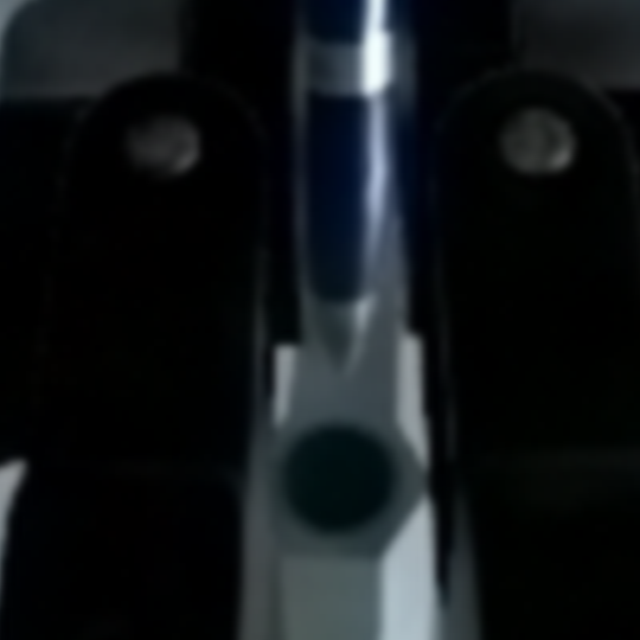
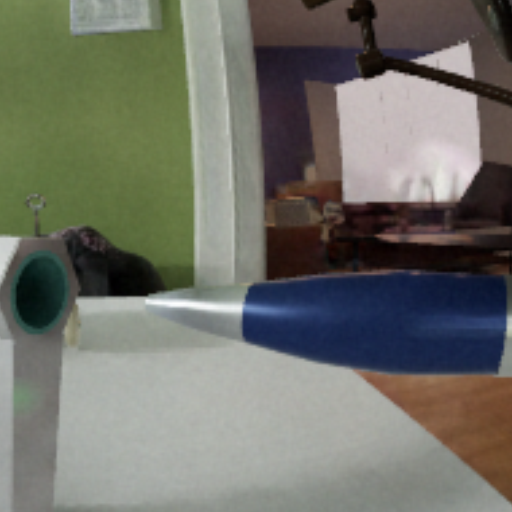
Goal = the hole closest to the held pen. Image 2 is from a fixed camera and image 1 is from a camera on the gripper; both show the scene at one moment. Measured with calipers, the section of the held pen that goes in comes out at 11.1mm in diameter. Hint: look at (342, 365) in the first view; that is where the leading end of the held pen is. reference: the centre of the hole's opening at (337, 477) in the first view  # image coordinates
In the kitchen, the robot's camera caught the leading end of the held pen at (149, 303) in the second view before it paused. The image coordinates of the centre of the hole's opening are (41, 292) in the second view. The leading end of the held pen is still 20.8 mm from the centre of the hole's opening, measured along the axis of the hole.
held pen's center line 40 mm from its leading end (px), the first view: (341, 89)
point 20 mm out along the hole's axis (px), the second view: (146, 306)
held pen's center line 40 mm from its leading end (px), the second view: (456, 324)
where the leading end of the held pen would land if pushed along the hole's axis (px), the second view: (38, 289)
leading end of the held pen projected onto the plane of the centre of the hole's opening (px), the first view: (343, 482)

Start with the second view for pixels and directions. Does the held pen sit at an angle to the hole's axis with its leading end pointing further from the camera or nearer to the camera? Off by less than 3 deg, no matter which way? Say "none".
none

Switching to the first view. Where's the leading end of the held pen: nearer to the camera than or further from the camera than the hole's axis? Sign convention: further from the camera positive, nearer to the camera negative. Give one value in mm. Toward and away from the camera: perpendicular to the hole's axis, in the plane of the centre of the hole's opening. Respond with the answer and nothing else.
-0.6
